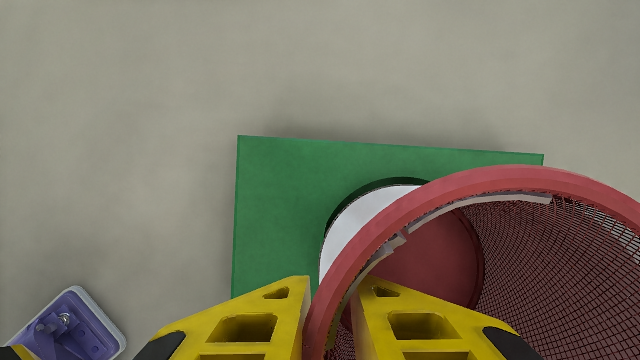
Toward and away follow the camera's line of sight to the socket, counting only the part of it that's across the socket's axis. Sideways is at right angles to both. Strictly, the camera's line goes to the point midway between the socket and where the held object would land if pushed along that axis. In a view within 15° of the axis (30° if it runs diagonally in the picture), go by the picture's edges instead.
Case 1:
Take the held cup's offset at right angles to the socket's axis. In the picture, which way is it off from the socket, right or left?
left

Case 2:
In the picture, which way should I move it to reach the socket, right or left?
right

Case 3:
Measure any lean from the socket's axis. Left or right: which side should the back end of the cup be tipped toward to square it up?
Left

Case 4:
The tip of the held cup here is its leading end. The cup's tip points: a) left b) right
a

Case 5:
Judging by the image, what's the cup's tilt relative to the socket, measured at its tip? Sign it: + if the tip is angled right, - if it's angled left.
-8°
